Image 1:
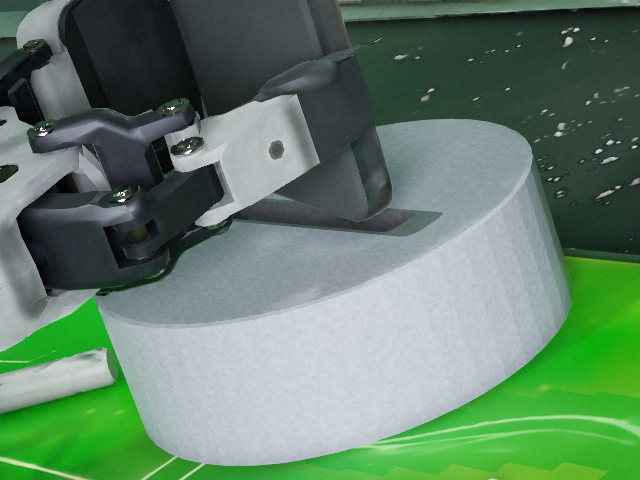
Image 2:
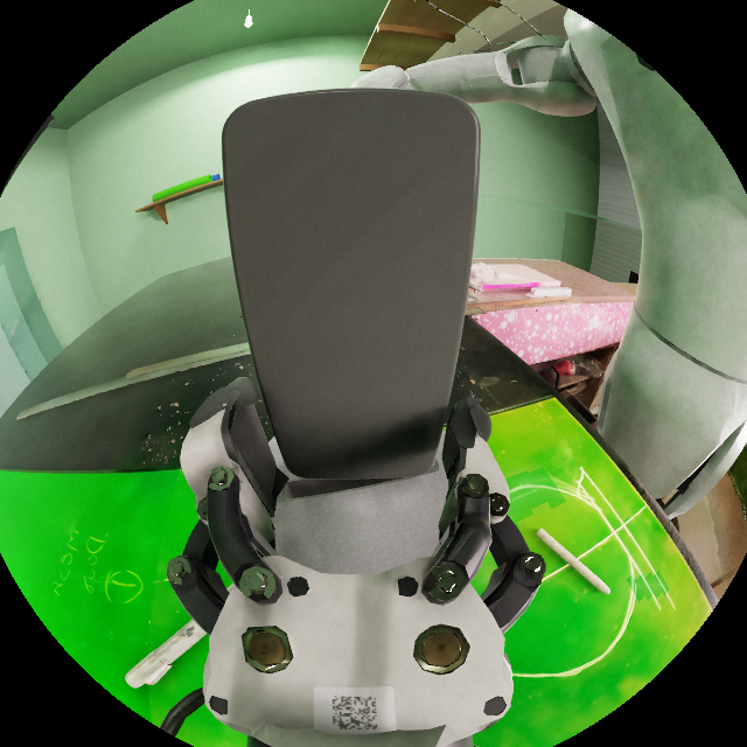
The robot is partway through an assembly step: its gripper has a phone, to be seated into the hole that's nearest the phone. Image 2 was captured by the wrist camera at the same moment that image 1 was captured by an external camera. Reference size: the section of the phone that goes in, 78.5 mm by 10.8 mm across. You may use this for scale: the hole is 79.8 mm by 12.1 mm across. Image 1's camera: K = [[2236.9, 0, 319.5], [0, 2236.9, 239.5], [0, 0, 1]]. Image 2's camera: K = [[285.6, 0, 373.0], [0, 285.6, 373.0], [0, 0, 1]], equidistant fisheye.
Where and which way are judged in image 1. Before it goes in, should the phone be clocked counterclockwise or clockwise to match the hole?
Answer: counterclockwise
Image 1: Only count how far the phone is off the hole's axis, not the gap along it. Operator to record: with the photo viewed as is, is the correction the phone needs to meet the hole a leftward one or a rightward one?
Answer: Leftward
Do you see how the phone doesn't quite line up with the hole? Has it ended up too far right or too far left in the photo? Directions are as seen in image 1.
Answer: It's ended up too far right.
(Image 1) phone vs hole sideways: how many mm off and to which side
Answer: 2.2 mm, right
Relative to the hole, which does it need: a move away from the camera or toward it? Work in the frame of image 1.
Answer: away
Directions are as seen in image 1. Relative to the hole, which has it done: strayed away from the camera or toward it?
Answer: toward
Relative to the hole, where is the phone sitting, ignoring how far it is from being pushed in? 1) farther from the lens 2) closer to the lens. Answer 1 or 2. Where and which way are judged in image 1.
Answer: 2
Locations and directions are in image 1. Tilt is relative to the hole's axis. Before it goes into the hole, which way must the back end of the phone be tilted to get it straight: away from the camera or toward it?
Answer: The back end must be tilted 3° away from the camera.
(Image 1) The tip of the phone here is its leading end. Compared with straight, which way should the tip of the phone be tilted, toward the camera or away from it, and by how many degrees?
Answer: Toward the camera, 3°
